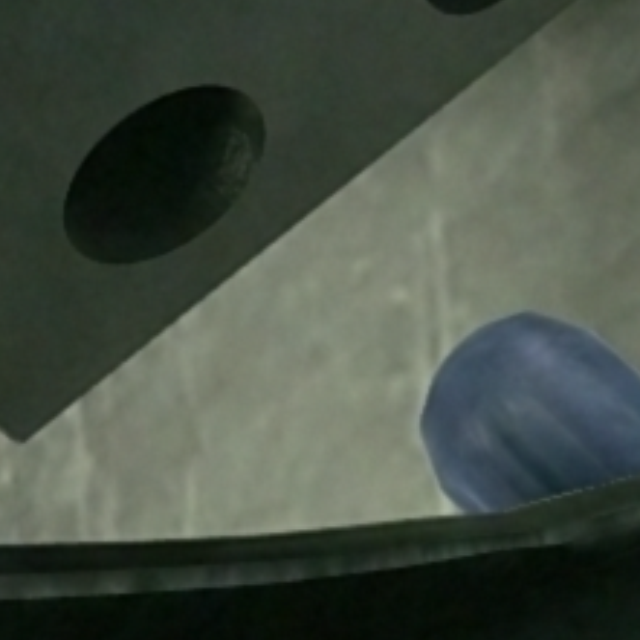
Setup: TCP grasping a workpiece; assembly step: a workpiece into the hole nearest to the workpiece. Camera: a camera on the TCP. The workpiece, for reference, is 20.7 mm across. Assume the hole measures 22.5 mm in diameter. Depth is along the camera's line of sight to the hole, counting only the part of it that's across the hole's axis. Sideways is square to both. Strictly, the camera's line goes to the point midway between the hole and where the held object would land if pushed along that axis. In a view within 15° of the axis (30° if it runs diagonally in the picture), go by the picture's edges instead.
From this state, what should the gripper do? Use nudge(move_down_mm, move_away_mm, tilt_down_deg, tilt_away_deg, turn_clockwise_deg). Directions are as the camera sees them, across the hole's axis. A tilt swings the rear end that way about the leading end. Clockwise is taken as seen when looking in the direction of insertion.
nudge(7.7, -8.2, 0, -1, 0)
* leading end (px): [469, 361]
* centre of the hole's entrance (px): [170, 176]
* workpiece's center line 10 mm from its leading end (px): [538, 428]
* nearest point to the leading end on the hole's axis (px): [385, 397]
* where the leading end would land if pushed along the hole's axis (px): [260, 159]
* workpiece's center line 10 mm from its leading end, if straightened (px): [538, 428]
